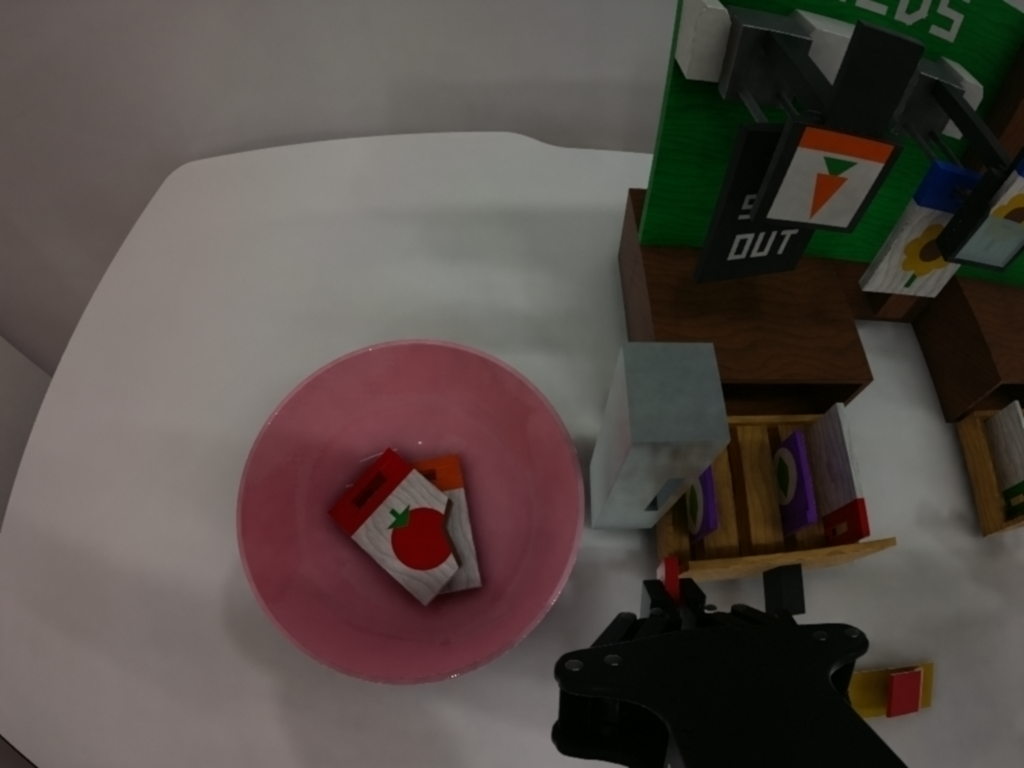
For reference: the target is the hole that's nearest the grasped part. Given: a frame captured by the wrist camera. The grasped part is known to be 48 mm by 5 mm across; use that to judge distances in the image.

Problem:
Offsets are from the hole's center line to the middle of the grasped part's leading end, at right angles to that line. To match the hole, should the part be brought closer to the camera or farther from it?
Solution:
Closer
